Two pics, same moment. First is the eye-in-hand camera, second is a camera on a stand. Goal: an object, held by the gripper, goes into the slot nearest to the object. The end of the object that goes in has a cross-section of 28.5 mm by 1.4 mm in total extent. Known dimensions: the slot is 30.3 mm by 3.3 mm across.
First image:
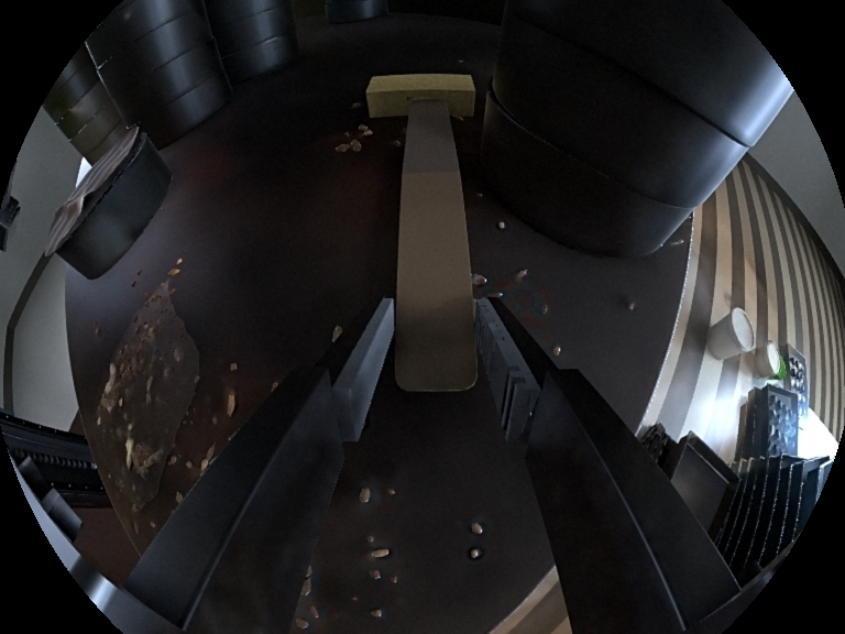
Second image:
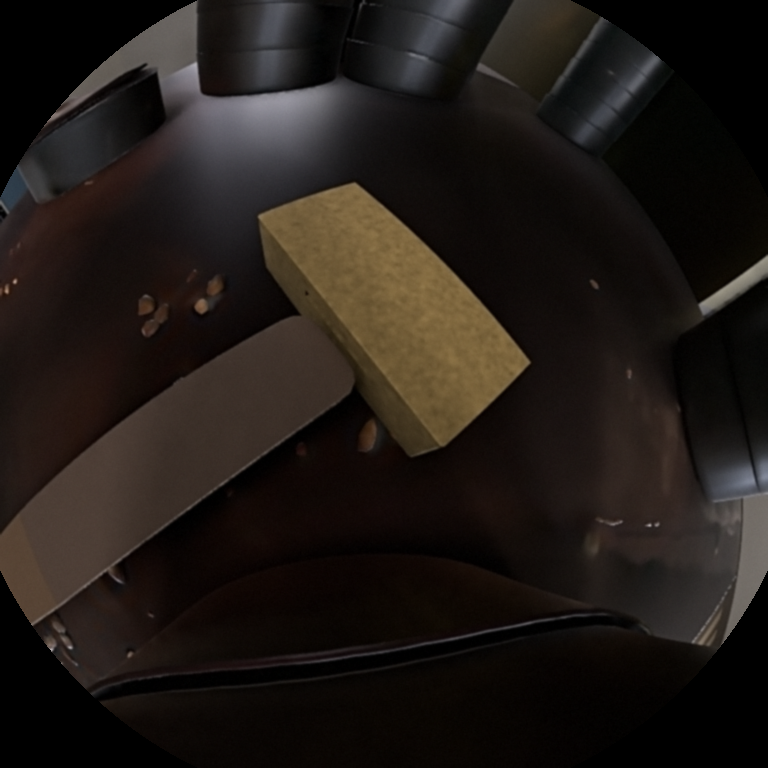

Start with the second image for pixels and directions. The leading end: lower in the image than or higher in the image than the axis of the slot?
Lower
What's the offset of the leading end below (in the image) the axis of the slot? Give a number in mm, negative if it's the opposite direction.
3
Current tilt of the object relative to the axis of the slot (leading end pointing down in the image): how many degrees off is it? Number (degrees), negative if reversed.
1
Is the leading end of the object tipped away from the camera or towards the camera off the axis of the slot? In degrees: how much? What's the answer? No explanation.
5 deg away
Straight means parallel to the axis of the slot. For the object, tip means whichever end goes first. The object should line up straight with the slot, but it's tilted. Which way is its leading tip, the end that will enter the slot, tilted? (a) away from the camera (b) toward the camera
a
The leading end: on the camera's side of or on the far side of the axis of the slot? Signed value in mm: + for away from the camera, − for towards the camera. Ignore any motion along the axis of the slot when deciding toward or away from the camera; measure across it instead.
-1
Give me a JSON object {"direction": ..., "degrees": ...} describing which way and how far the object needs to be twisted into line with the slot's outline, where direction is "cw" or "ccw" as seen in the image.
{"direction": "cw", "degrees": 2}
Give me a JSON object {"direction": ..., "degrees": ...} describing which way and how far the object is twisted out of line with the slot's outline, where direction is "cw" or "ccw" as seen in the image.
{"direction": "ccw", "degrees": 2}
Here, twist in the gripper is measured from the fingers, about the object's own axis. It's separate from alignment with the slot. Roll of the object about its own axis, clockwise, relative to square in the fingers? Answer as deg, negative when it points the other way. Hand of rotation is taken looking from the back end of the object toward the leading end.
-2
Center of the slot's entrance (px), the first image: (424, 98)
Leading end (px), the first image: (428, 99)
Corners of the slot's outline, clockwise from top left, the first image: (405, 96), (442, 96), (442, 99), (405, 100)
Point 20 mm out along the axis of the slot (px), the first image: (423, 108)
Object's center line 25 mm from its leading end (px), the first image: (428, 110)
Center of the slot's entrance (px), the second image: (334, 330)
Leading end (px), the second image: (333, 343)
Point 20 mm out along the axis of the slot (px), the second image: (271, 368)
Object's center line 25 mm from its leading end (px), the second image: (253, 393)
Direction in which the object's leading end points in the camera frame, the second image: [0.73, -0.52, 0.44]
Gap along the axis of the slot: 2 mm
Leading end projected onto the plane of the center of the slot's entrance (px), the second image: (340, 339)
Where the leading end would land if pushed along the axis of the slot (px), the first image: (428, 98)
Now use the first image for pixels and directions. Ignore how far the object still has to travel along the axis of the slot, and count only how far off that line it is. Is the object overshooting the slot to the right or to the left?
right
